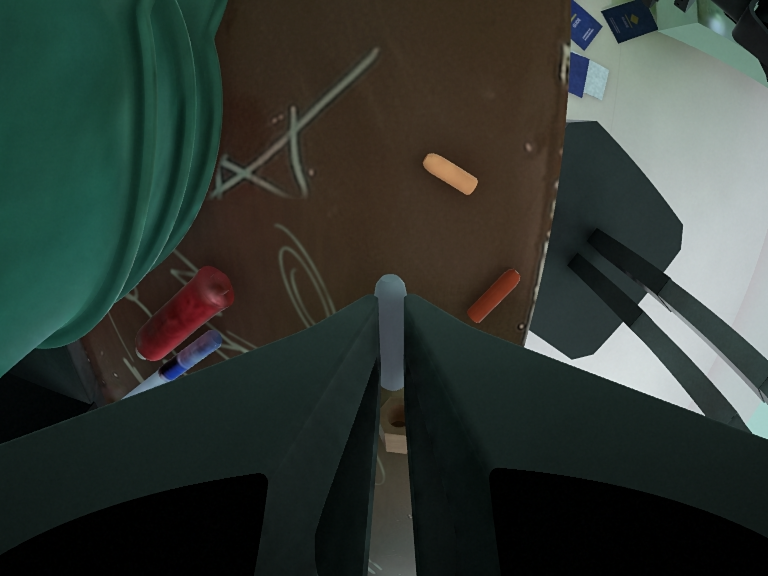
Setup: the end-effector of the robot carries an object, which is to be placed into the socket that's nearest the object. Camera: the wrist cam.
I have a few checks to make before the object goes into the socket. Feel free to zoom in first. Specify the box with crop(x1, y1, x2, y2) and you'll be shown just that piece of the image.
crop(280, 250, 510, 480)
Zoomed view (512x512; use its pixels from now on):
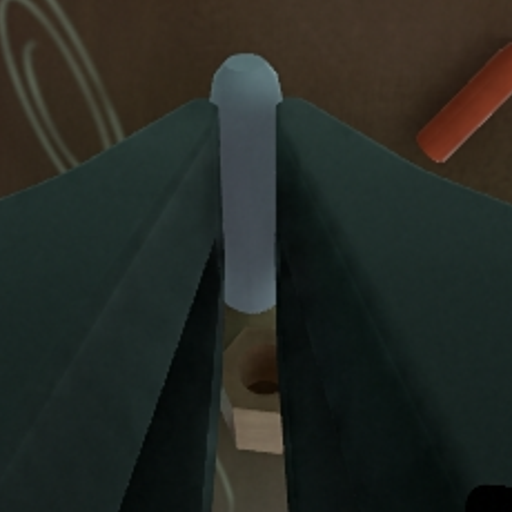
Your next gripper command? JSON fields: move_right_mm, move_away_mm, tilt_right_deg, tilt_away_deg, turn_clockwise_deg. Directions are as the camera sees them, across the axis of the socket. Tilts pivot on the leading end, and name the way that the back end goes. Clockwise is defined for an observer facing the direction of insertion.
{"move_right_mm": 1.6, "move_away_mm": 0.3, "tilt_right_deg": 1, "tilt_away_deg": -23, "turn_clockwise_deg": 0}
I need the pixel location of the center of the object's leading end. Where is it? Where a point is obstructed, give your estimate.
[251, 295]
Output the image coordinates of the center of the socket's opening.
[265, 369]
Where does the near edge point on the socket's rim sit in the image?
[265, 395]
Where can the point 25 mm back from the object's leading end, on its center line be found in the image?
[245, 91]
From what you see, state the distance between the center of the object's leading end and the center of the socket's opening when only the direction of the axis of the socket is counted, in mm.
26 mm
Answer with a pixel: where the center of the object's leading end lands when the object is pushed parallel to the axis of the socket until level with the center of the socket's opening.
[253, 371]
